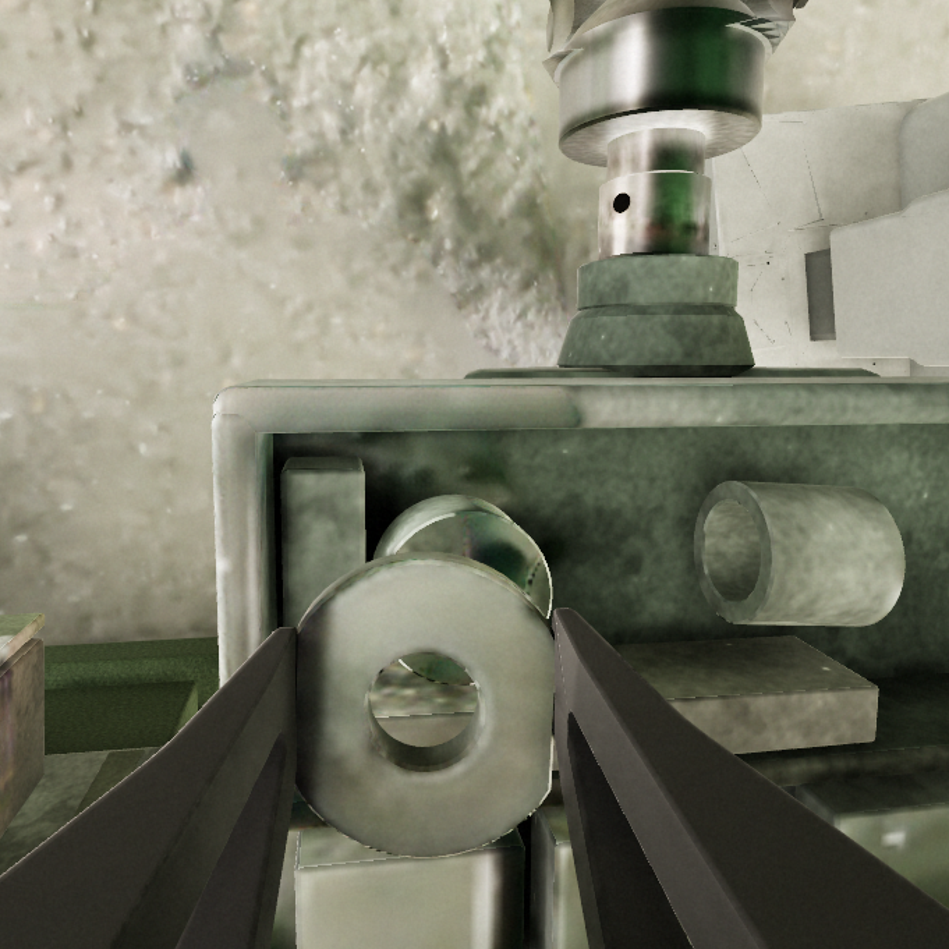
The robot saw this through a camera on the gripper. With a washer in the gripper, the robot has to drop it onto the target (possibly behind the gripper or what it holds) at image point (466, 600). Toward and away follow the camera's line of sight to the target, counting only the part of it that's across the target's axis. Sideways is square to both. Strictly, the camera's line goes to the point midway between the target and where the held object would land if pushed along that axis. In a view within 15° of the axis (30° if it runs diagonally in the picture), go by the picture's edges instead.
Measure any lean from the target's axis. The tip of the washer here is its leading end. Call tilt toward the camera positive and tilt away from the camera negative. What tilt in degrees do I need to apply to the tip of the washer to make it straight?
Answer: +6°
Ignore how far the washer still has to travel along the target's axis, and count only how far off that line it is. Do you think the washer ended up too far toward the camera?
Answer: Yes
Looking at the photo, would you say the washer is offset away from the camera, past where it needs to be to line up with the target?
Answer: No
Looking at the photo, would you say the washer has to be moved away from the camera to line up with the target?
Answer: Yes
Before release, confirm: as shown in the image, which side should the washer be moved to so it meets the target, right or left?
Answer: Right
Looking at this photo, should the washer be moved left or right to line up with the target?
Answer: It should be moved right.
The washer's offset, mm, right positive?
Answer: -14 mm
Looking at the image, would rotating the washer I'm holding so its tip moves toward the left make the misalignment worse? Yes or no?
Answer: No
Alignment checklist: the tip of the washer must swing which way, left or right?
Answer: left
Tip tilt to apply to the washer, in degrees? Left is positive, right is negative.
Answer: +6°
